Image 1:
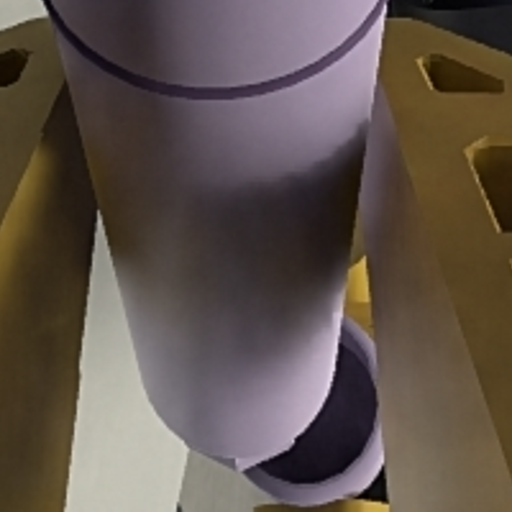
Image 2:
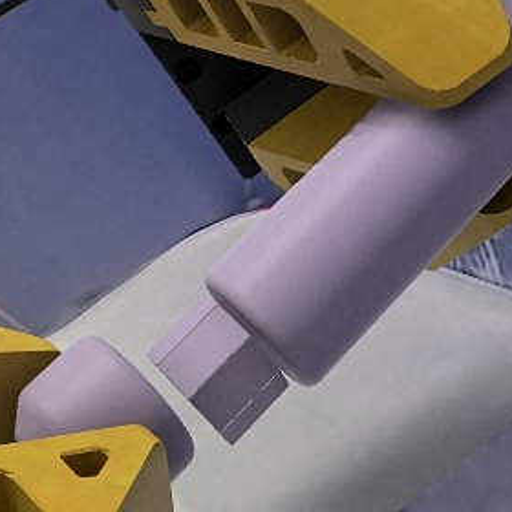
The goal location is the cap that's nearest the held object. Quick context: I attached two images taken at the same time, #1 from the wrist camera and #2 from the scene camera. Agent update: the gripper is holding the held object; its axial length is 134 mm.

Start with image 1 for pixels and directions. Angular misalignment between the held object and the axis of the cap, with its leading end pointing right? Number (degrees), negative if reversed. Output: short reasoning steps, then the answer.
Leading end at (238,389)
50 mm back along its center line: (229,210)
If it were straight, that would be at (159,277)
The difference has a component of 68.4 px right
At about 11.67 px/mm, that's 68.4 / 11.67 = 5.9 mm
Its tail end leans asin(5.9 / 50) = 7° that way, so its leading end points left
So: -7

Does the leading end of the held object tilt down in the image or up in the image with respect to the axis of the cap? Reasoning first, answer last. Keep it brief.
Leading end at (238,389)
50 mm back along its center line: (229,210)
If it were straight, that would be at (159,277)
The difference has a component of 66.5 px up in the image
At about 12.36 px/mm, that's 66.5 / 12.36 = 5.4 mm
Its tail end leans asin(5.4 / 50) = 6° that way, so its leading end points down in the image
So: Down
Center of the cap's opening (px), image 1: (300,394)
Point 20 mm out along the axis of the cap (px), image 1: (284,360)
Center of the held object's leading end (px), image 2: (188,400)
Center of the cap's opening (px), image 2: (142,391)
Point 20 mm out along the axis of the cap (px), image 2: (248,287)
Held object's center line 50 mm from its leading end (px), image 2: (430,150)
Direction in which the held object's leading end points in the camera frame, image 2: [-0.70, 0.66, -0.26]
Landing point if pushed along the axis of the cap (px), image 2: (165,423)
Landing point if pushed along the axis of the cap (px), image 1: (243,396)

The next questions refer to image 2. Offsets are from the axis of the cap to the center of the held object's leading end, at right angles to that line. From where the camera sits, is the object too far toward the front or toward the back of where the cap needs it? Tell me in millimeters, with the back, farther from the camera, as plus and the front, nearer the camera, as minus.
+4.8 mm
